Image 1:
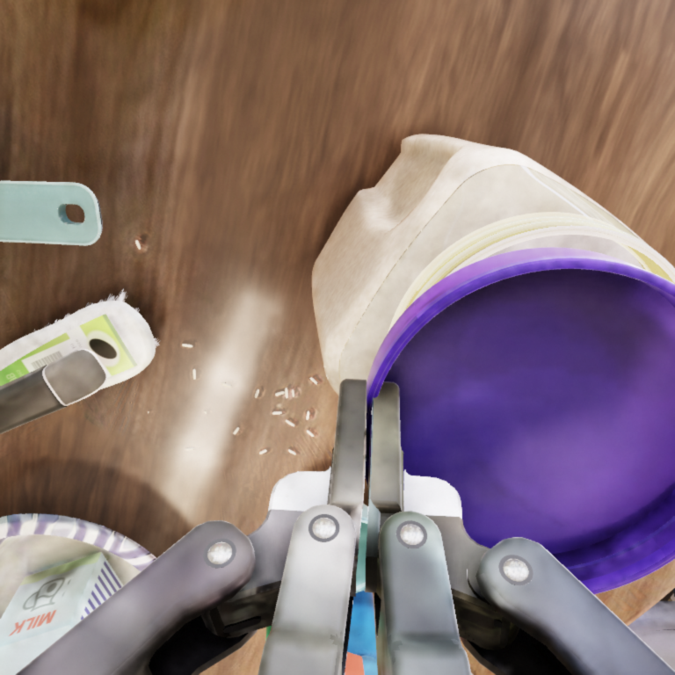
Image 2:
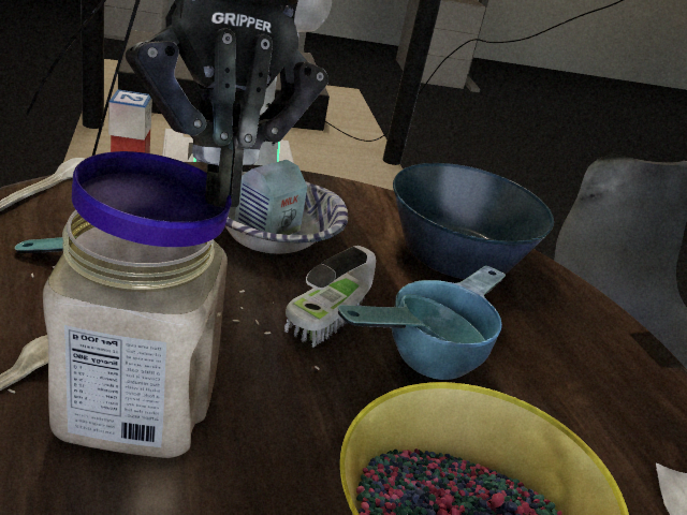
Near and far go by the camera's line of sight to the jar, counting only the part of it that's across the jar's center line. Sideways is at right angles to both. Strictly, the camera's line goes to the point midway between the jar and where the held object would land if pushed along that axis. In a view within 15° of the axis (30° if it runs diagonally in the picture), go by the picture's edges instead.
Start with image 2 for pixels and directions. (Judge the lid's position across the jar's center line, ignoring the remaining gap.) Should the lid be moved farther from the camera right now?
No

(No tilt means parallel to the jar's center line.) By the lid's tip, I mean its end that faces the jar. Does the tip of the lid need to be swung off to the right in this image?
Yes.

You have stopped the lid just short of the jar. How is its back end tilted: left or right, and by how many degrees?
Right, 7°

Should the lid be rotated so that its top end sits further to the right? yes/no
no

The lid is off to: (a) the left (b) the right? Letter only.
b

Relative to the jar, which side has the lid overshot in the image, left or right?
Right
